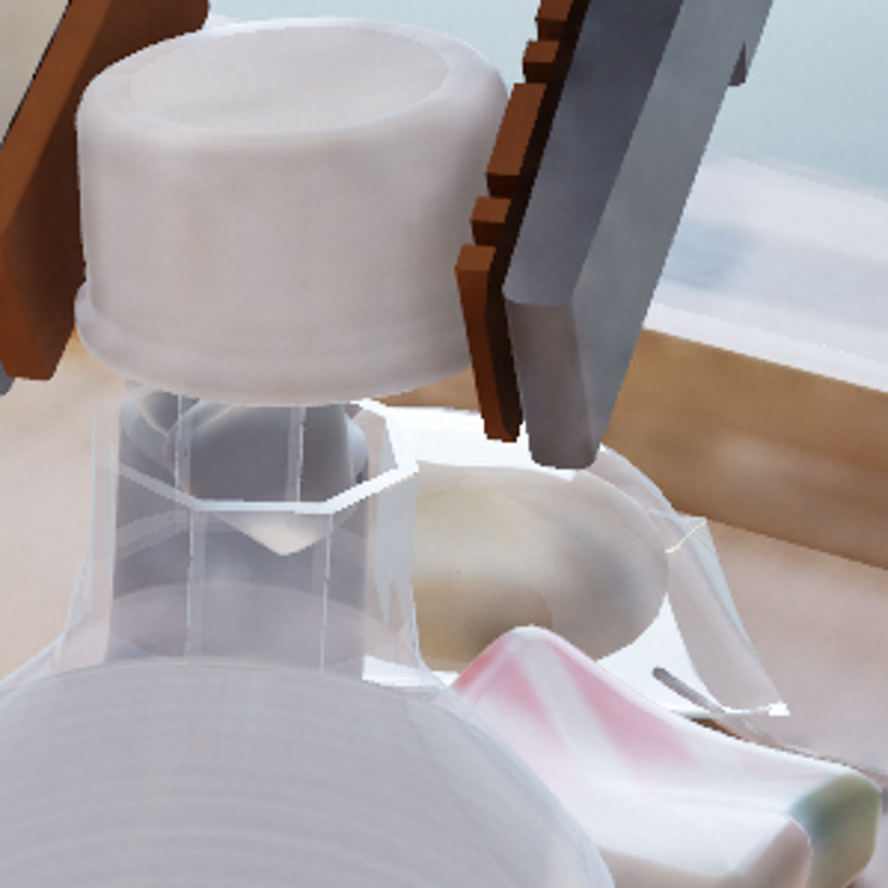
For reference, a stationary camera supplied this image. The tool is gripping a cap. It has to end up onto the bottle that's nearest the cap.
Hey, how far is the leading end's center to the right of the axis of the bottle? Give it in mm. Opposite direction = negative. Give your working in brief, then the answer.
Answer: Leading end at (301, 313), bottle at (252, 437)
Gap along the axis ≈ 14.3 mm
Pushed straight on, it lands at (290, 502)
Its miss has a component of 41.3 px to the right
Scale that way ≈ 14.2 px/mm
Offset = 41.3 / 14.2 = 2.9 mm
Final answer: 2.9
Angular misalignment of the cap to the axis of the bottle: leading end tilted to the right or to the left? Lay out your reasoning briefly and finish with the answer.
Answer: Leading end at (301, 313)
10 mm back along its center line: (293, 176)
If it were straight, that would be at (309, 175)
The difference has a component of 16.1 px to the left
At about 15.31 px/mm, that's 16.1 / 15.31 = 1.1 mm
Its tail end leans asin(1.1 / 10) = 6° that way, so its leading end points to the right
Final answer: right
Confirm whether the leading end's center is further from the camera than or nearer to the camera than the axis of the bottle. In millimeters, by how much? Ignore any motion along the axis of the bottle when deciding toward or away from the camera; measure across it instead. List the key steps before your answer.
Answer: Leading end at (301, 313), bottle at (252, 437)
Gap along the axis ≈ 14.3 mm
Pushed straight on, it lands at (290, 502)
Its miss has a component of 62.2 px nearer to the camera
Scale that way ≈ 6.32 px/mm
Offset = 62.2 / 6.32 = 9.8 mm
Final answer: nearer, 9.8 mm
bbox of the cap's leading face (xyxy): [78, 227, 533, 413]
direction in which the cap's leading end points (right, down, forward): [0.12, 0.93, 0.36]
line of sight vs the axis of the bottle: 64°
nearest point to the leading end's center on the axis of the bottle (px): (262, 256)
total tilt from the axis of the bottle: 6°
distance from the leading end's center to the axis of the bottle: 10.3 mm
